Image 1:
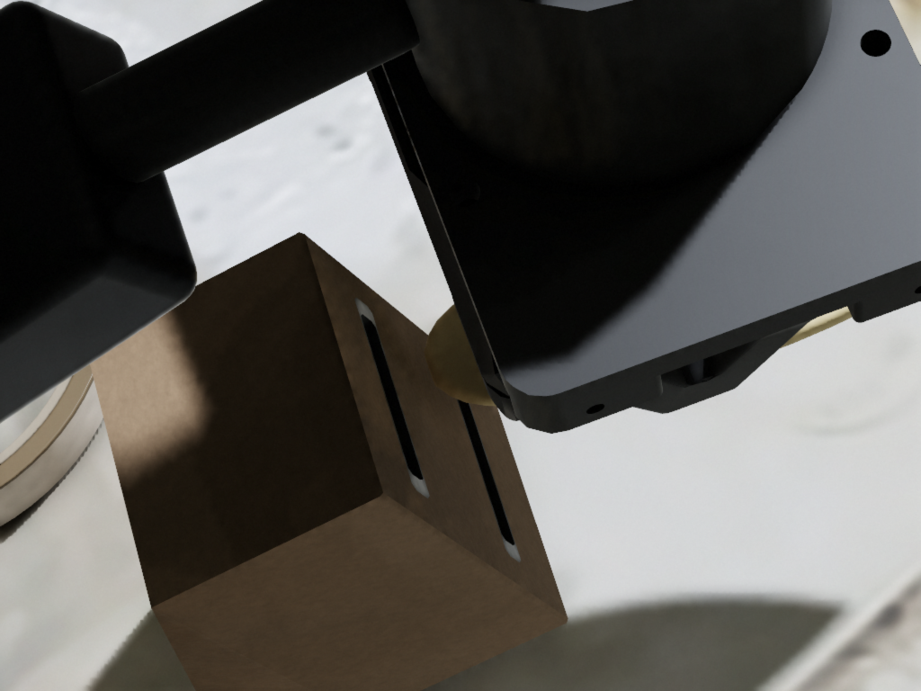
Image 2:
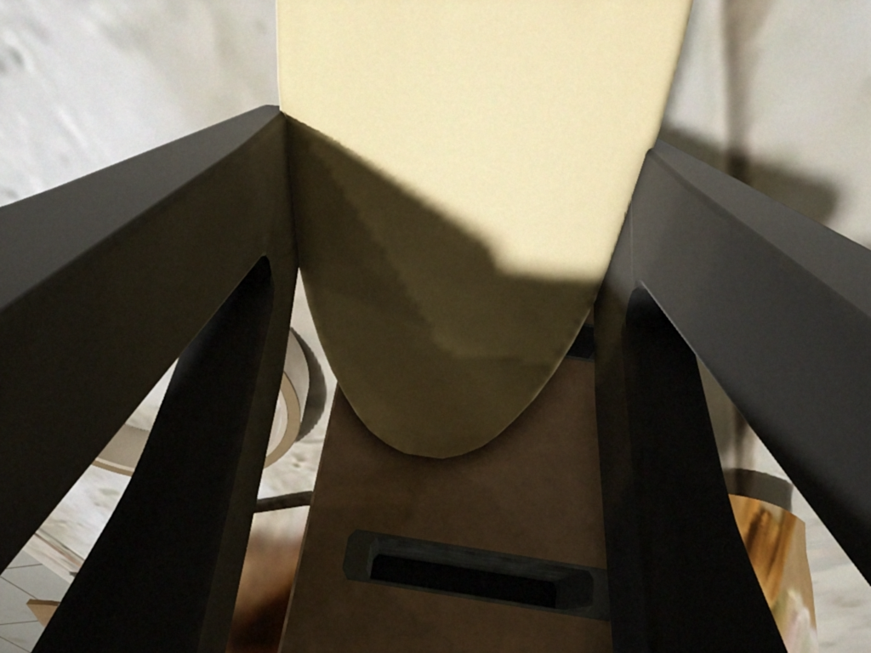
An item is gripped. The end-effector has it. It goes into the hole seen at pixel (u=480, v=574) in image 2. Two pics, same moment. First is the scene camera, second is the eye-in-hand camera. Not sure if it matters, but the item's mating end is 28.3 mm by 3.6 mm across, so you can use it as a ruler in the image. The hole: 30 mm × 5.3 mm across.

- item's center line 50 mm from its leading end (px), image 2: x=466, y=110
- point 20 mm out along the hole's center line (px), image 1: x=501, y=341
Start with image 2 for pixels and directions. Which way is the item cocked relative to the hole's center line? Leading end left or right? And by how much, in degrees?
left, 1°
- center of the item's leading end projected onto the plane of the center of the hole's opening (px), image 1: x=415, y=375
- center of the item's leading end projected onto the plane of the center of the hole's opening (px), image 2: x=423, y=452
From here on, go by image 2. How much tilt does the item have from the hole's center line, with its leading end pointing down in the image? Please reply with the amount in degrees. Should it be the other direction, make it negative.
21
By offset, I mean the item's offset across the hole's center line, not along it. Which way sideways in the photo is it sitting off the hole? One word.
left
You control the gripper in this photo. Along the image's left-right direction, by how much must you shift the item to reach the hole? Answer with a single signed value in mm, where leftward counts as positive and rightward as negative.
-7.7 mm
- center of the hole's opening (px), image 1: x=391, y=396
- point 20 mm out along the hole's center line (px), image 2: x=505, y=559
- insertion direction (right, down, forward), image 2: [-0.07, 0.41, 0.91]
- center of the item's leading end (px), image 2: x=424, y=447
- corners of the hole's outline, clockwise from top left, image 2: x=372, y=535, x=594, y=571, x=592, y=614, x=364, y=577
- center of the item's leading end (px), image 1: x=429, y=368
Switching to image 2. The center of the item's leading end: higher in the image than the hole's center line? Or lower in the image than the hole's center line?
higher
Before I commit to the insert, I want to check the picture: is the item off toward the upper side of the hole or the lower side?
It's off toward the upper side in the picture.
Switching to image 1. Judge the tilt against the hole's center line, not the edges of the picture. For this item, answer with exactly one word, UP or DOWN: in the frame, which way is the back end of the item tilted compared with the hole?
DOWN
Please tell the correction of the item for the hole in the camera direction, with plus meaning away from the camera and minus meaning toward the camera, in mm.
-17.8 mm
